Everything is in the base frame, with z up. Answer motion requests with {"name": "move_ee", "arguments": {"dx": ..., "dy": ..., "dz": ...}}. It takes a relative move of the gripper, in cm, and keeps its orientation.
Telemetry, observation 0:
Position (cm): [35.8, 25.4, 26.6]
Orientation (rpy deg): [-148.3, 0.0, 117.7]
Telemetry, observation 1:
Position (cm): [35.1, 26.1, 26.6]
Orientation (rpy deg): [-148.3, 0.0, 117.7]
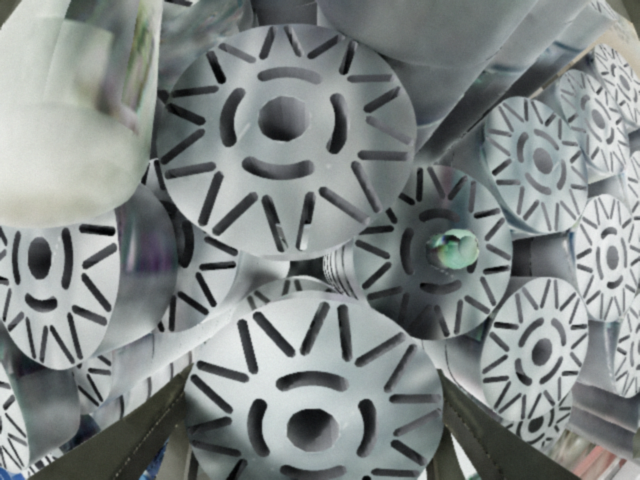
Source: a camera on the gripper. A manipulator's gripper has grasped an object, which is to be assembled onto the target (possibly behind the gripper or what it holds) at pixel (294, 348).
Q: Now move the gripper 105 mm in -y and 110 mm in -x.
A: {"name": "move_ee", "arguments": {"dx": -11.0, "dy": -10.5, "dz": 0.0}}
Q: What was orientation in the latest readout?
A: [-148.3, 0.0, 117.7]
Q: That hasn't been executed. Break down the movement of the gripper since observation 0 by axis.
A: [-0.7, 0.7, 0.0]
